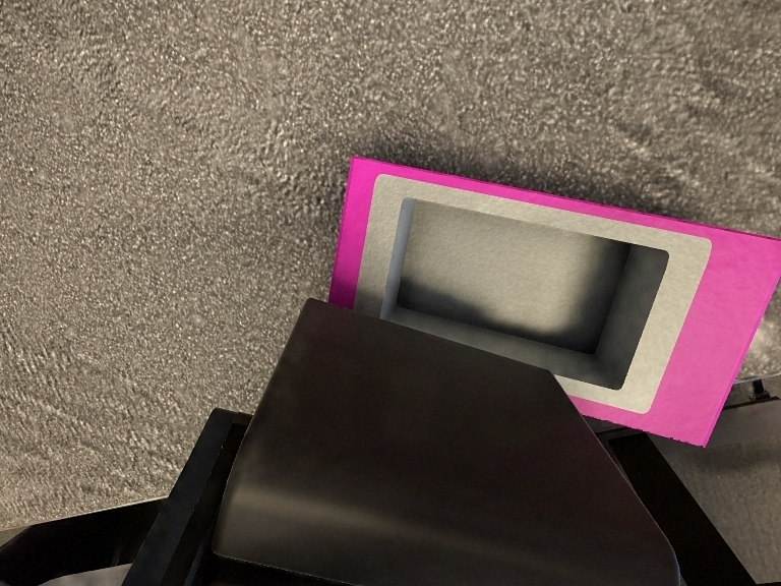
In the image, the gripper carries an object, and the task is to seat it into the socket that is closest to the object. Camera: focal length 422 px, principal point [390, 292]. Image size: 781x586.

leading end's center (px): [410, 394]
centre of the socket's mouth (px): [511, 293]
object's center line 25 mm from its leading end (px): [417, 457]
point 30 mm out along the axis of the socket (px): [521, 323]
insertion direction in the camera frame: [0.20, -0.21, 0.96]
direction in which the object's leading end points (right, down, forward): [-0.01, -0.35, 0.94]
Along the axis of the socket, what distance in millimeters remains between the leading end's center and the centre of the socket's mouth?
Can't tell exactly when looking along the axis: probably 9 to 22 mm. A side view would settle it.
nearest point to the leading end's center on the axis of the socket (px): [514, 302]
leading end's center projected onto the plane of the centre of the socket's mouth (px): [416, 378]
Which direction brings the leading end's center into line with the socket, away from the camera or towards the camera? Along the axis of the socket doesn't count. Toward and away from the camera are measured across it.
towards
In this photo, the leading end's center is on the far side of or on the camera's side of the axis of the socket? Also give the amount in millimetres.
30 mm to the far side
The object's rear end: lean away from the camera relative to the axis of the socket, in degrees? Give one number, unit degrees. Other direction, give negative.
7
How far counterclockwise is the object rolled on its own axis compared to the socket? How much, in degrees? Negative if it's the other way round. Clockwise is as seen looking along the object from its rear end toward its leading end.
-8
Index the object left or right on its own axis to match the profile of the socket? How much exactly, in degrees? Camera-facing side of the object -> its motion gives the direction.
8° left
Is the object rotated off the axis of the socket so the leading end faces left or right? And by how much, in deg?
13° left
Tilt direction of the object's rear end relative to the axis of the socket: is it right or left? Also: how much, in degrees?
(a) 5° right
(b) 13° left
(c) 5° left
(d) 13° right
d
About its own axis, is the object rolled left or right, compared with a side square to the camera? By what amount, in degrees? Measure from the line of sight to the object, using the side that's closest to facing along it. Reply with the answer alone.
25° right
